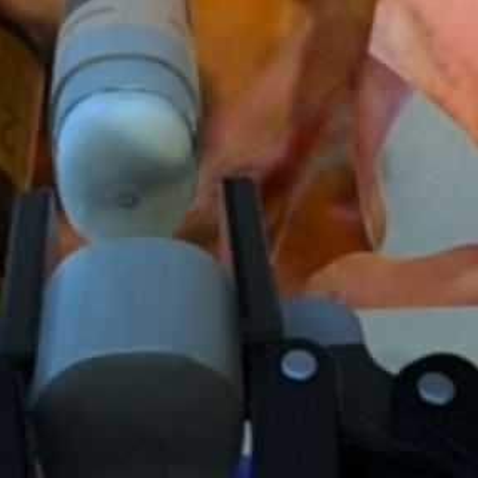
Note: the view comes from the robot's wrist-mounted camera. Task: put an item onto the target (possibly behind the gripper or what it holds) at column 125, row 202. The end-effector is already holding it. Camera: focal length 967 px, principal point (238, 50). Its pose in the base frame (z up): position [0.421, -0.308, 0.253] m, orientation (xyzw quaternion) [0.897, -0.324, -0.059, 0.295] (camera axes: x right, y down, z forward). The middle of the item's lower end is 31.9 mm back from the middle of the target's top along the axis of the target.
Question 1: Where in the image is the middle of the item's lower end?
(141, 329)
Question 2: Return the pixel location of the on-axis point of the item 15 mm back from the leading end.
(140, 409)
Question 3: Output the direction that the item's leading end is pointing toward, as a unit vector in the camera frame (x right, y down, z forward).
[-0.07, -0.58, 0.81]
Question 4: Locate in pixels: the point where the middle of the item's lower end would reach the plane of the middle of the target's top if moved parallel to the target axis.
(141, 196)
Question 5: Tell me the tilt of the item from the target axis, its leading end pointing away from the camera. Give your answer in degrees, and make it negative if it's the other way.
-1.0
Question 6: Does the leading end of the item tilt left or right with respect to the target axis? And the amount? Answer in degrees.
0.7° right
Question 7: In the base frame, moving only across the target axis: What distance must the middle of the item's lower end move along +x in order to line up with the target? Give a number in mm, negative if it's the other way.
-3
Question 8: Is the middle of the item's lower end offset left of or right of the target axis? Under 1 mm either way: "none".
right
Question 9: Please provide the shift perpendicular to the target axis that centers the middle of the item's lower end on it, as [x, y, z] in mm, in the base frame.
[-3.3, 0.7, 0.0]
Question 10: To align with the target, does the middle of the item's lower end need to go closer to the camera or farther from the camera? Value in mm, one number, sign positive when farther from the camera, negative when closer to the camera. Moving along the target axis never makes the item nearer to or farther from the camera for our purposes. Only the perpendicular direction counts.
+2
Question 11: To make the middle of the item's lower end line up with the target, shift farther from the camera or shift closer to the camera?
farther
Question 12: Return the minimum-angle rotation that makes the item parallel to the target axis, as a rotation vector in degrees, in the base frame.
[0, 1, 0]
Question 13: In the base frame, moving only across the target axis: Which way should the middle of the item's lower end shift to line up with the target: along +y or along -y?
+y
